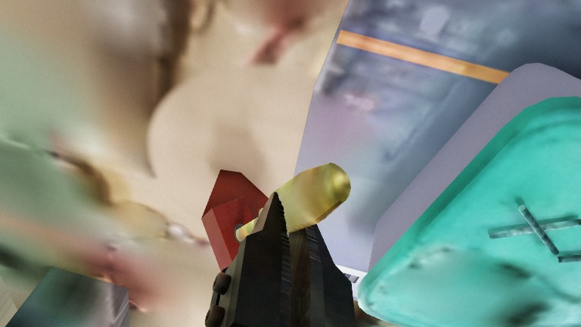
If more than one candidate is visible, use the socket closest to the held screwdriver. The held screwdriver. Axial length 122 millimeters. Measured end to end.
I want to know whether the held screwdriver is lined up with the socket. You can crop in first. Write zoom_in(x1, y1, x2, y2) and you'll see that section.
zoom_in(190, 190, 290, 290)
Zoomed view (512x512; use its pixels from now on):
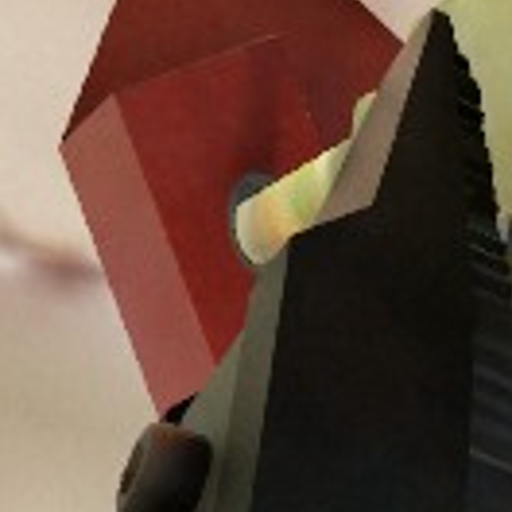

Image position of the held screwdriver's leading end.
[252, 233]

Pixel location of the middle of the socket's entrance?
[268, 226]

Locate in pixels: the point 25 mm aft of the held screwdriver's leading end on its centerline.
[312, 203]

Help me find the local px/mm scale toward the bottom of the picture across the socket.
9.7

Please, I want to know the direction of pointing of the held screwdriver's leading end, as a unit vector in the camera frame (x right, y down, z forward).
[-0.34, 0.27, 0.90]

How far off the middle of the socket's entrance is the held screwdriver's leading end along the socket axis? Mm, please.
Can't tell exactly from nearly end-on: roughly 0 to 21 mm. A side view would help.

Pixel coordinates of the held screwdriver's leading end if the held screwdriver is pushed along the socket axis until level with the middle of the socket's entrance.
[249, 234]

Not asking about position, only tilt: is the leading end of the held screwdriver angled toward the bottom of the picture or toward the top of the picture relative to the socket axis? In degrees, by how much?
1° down

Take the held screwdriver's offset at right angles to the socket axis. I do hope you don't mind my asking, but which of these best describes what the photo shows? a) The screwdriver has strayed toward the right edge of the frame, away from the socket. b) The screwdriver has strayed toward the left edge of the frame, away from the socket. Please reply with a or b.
b

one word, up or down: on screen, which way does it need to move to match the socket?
up
